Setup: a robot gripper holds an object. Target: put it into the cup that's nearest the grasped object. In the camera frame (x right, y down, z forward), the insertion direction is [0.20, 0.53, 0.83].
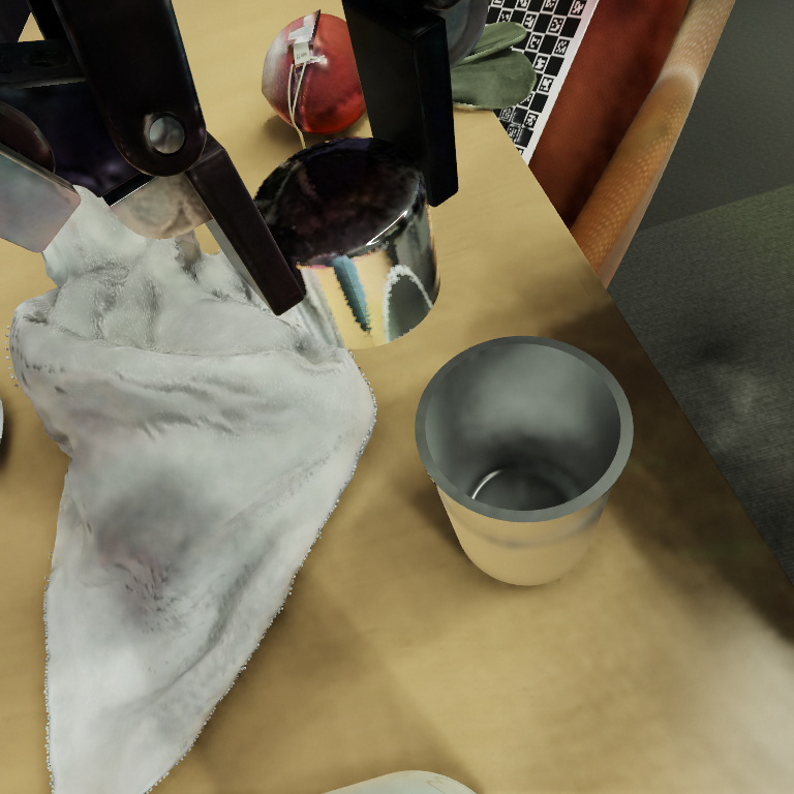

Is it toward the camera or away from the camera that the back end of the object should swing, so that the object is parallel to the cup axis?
away
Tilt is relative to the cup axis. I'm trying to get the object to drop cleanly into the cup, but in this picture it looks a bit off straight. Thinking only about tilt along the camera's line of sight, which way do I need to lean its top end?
Away from the camera
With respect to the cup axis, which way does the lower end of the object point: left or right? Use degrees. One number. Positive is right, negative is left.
-2
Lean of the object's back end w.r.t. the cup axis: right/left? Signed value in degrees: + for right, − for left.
2
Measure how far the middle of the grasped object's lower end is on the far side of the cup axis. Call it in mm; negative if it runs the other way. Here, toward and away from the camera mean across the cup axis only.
26.5
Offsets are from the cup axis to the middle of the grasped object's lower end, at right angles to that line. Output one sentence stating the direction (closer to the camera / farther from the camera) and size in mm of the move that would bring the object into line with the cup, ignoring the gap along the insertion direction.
Move it 26.5 mm closer to the camera.
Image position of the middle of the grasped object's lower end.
[366, 288]
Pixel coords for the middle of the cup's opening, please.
[518, 420]
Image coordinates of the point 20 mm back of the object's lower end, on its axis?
[346, 228]
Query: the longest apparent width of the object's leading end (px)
149
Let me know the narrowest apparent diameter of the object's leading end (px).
111
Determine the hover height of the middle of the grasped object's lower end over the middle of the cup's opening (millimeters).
35.2
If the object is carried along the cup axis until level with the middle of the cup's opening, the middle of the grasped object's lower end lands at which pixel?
[395, 368]
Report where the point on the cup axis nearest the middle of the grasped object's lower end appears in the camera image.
[516, 341]
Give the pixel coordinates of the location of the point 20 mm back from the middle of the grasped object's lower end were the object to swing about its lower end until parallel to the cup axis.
[343, 226]
